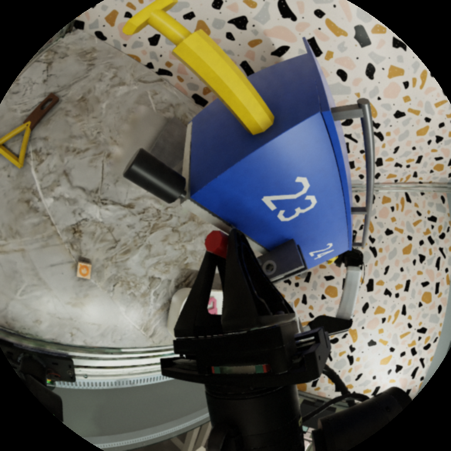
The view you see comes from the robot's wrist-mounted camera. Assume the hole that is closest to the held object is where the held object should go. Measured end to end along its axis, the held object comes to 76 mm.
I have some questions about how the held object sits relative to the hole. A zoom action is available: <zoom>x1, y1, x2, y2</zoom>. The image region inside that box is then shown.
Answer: <zoom>230, 210, 330, 310</zoom>
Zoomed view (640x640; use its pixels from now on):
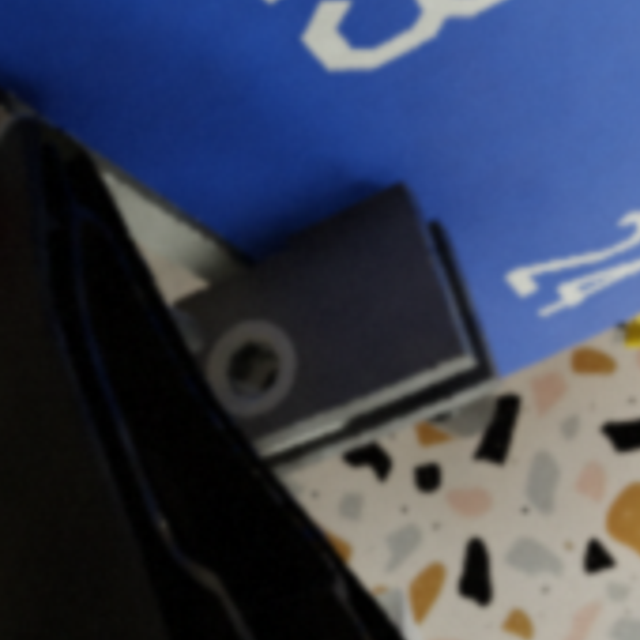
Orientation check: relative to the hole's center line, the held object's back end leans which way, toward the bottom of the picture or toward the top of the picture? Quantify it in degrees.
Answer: Hard to tell from this view: probably between 19 deg up and 26 deg down. A closer look or another angle would help.
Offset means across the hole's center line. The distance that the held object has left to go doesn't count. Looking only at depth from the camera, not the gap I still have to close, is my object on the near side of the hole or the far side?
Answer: It's on the far side.
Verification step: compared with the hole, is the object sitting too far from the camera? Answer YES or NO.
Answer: YES
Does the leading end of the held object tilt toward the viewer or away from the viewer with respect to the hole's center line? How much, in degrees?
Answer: Hard to tell from this view: somewhere between 33 deg toward and 12 deg away. I'd look again from closer, or from another side.
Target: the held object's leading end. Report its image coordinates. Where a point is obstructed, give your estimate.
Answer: (195, 343)
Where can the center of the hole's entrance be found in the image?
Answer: (250, 368)
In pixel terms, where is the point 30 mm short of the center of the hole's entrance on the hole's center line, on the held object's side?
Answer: (162, 325)
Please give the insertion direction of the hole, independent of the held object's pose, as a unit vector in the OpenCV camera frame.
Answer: [0.61, 0.39, 0.68]
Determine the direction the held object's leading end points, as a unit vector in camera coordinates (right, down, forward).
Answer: [0.60, 0.38, 0.70]
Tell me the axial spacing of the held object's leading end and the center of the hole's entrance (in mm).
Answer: 6.2
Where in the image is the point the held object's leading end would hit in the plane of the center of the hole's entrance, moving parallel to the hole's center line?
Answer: (212, 351)
